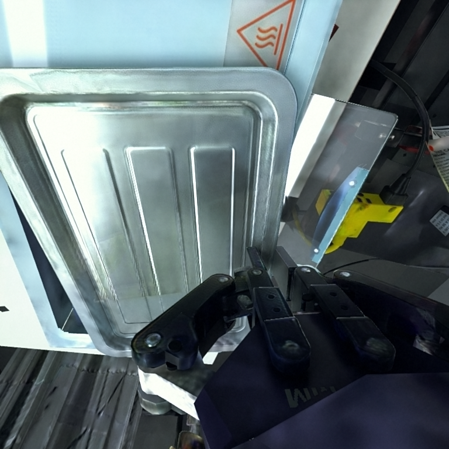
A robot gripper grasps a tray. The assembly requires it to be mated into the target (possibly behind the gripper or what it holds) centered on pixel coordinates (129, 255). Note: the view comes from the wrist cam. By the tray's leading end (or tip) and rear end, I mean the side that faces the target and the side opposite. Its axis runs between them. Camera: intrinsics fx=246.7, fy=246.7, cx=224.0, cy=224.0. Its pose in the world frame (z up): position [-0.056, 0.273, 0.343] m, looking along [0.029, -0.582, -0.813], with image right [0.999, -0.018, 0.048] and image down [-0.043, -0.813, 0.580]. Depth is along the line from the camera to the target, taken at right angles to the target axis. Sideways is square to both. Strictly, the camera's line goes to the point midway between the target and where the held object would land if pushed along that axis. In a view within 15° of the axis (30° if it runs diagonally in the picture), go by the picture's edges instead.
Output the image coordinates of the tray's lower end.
[168, 253]

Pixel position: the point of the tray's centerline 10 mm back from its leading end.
[166, 263]

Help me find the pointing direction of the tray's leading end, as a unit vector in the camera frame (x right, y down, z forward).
[-0.06, -0.56, 0.82]

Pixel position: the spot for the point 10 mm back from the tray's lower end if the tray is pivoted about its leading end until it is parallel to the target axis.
[166, 263]

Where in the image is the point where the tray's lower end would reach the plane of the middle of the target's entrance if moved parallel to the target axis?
[169, 248]

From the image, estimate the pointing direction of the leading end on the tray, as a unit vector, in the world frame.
[-0.01, -0.02, -1.00]

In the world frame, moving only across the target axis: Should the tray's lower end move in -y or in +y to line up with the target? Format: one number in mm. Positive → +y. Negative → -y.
-5

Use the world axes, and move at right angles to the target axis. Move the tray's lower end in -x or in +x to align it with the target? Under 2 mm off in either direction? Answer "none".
-x

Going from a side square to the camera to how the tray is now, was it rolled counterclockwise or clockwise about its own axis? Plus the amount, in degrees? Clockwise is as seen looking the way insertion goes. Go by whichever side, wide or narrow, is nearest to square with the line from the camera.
counterclockwise, 15.5°

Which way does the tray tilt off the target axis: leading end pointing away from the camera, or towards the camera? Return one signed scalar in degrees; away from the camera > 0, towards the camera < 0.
1.2

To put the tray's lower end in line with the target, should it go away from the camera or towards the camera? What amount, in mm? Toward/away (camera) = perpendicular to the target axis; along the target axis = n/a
away, 17 mm

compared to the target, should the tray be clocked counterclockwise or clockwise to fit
clockwise

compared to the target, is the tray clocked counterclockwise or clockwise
counterclockwise

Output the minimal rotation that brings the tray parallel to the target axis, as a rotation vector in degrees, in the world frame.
[1, 0, 0]

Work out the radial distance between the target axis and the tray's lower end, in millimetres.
31 mm
